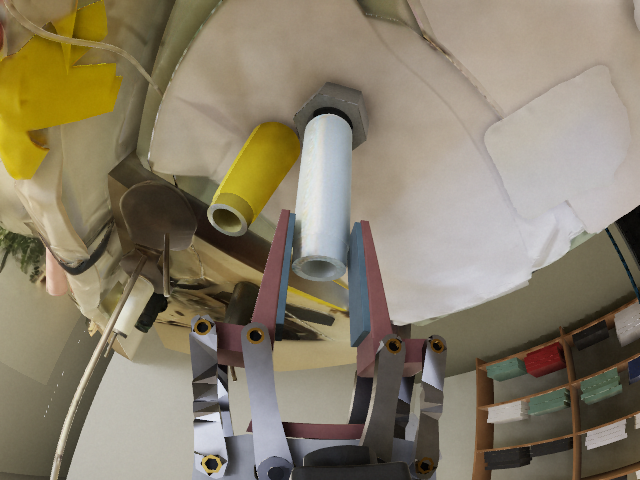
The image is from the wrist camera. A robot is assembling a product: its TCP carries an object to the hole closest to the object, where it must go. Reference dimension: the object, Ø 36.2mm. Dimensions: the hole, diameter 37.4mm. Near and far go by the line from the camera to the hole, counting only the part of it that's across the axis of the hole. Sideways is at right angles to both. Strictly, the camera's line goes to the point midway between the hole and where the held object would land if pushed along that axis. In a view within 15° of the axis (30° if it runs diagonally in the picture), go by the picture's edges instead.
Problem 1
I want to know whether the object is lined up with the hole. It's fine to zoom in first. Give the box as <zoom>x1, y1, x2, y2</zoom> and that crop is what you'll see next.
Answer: <zoom>240, 20, 450, 230</zoom>
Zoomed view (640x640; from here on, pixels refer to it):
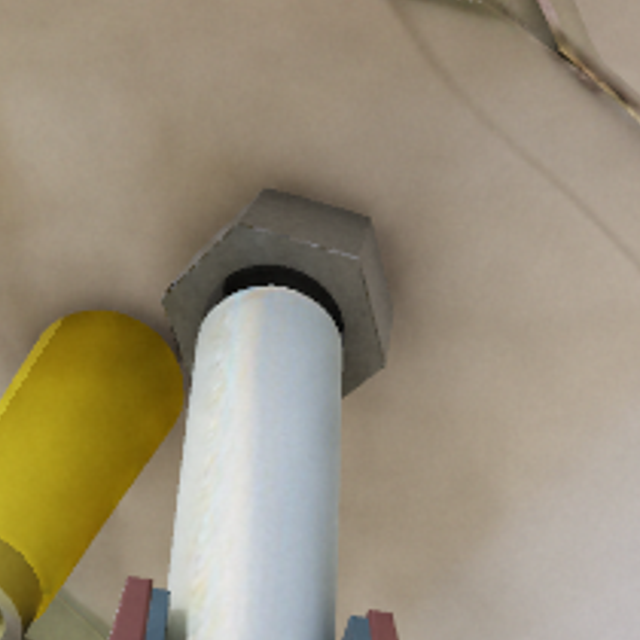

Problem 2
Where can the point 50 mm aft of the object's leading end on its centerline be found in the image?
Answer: x=260, y=470

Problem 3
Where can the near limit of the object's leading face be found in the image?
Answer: x=295, y=288

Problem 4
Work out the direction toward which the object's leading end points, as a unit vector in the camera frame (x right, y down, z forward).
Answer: [0.06, -0.82, 0.56]

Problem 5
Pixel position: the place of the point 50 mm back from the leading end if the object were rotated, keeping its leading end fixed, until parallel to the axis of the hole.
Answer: x=226, y=441

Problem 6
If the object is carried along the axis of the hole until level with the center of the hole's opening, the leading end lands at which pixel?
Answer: x=273, y=333

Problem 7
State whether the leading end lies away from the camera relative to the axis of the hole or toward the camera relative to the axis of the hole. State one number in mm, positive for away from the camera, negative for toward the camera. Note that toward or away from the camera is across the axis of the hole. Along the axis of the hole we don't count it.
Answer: 0.6

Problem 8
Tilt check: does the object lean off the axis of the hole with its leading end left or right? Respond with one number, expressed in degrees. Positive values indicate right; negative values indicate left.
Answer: -10

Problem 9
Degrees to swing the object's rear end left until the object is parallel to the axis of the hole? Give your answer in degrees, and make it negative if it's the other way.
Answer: 10

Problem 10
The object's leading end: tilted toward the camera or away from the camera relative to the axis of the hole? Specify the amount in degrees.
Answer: Toward, 5°

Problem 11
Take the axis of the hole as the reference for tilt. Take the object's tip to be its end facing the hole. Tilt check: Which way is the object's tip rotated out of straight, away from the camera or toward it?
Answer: The tip is rotated 5° toward the camera.
